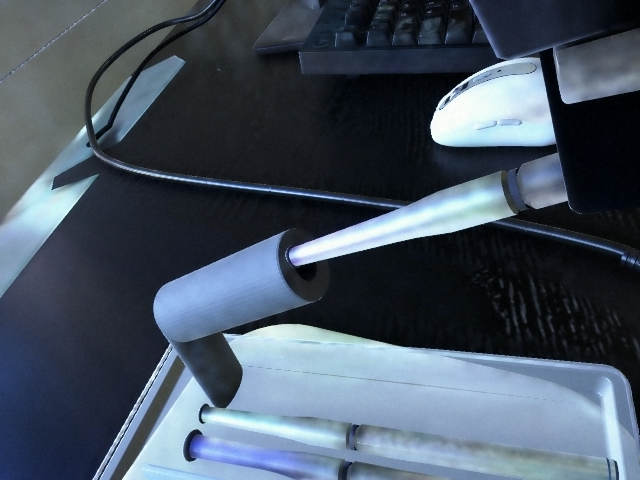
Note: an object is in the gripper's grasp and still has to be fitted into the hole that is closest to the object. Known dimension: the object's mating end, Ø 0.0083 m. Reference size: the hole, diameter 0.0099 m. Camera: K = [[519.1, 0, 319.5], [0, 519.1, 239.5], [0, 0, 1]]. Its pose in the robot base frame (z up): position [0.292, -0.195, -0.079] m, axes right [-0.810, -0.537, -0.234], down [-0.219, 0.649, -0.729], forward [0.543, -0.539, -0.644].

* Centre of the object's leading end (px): [292, 257]
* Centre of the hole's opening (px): [305, 264]
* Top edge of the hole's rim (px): [298, 247]
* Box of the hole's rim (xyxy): [293, 247, 316, 281]
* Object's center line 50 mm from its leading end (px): [469, 204]
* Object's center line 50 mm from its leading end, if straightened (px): [462, 190]
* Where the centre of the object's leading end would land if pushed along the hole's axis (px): [282, 261]
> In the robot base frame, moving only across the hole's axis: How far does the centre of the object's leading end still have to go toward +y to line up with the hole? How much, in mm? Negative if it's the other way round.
-6.4
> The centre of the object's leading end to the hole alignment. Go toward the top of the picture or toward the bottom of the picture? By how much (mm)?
Down, 3.1 mm
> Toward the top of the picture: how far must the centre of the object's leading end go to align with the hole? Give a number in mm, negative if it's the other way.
-3.1
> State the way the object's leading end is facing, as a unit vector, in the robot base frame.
[0.89, 0.27, -0.36]
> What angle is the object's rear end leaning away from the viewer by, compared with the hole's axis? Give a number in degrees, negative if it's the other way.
1
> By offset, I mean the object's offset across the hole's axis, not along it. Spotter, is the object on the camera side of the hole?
Yes
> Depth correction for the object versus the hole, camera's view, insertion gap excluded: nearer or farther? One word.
farther
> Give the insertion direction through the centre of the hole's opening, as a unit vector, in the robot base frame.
[0.86, 0.28, -0.42]
